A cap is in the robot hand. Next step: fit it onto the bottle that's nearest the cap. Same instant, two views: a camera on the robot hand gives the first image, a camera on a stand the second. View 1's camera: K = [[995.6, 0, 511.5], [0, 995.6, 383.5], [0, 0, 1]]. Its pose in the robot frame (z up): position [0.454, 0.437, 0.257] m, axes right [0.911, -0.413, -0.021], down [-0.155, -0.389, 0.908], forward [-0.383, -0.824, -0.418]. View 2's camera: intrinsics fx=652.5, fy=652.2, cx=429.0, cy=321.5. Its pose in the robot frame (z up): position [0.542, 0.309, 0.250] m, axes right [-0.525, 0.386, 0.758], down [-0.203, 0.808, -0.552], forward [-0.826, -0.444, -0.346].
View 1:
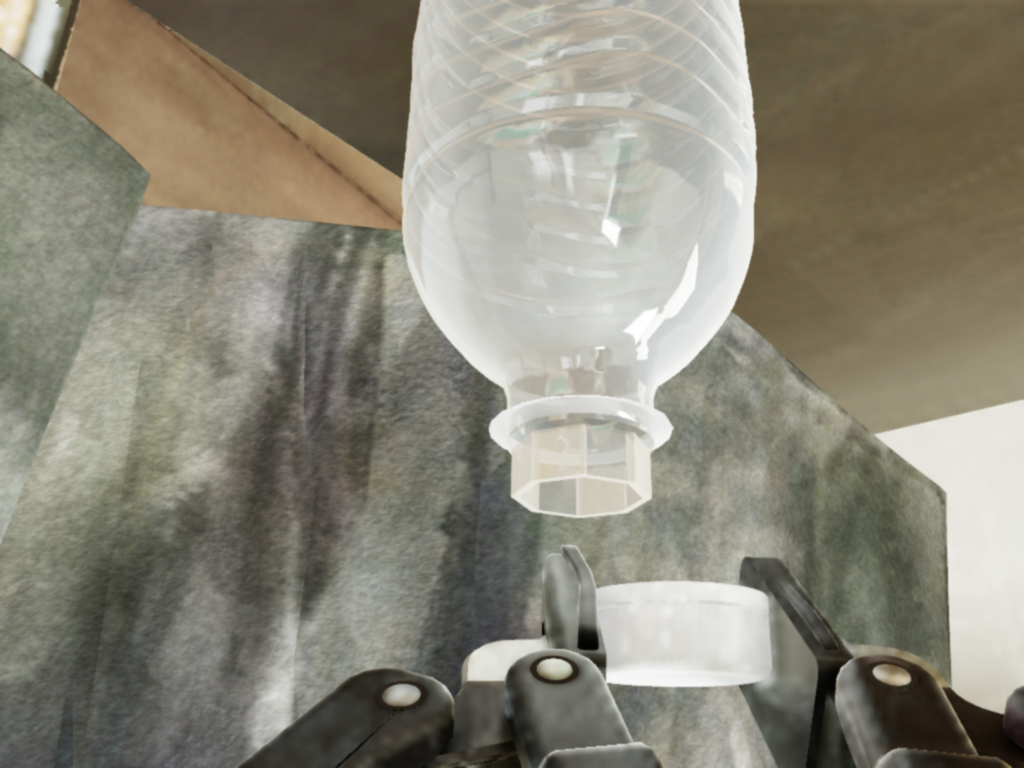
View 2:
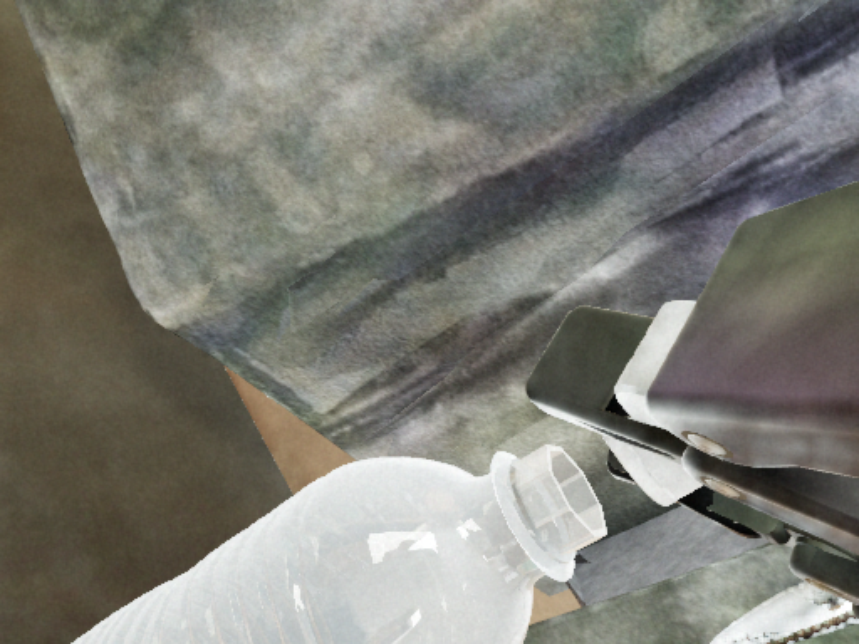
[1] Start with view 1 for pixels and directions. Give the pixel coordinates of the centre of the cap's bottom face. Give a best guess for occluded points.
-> [672, 597]

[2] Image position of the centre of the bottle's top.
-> [581, 497]

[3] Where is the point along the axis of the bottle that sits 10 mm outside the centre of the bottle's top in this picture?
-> [582, 556]

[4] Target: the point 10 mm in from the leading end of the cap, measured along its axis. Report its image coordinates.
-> [675, 664]

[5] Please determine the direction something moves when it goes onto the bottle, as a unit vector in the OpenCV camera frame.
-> [0.02, -0.91, 0.42]

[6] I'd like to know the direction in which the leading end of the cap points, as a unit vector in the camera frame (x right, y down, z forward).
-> [0.02, -0.93, 0.37]

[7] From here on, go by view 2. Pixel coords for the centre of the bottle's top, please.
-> [576, 488]

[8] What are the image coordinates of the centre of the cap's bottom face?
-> [622, 440]

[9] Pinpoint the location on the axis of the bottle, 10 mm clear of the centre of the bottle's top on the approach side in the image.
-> [615, 467]

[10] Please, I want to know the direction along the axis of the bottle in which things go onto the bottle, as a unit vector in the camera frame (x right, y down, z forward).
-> [-0.76, 0.55, 0.35]

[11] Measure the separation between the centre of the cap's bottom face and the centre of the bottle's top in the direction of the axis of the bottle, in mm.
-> 17.4 mm

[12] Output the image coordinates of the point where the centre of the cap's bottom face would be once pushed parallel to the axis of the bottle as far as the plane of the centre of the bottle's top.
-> [548, 482]

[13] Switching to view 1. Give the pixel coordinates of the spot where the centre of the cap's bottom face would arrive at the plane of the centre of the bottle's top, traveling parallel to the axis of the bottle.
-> [667, 490]

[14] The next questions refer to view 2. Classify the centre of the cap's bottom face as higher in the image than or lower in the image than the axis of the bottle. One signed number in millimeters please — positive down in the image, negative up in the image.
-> -3.9

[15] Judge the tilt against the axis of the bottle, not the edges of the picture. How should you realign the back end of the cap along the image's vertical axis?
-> Tilt it down

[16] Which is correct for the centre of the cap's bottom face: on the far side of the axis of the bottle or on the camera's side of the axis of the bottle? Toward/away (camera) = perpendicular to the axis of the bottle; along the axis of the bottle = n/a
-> camera's side

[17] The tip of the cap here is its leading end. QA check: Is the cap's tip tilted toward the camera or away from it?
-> The tip is tilted 2° toward the camera.

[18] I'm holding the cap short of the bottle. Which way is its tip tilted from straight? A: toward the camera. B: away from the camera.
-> A

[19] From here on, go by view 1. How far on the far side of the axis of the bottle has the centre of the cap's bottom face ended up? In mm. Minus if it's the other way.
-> -2.9

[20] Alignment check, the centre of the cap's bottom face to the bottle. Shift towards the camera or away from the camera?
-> away

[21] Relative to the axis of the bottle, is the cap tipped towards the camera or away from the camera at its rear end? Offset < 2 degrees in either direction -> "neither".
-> away
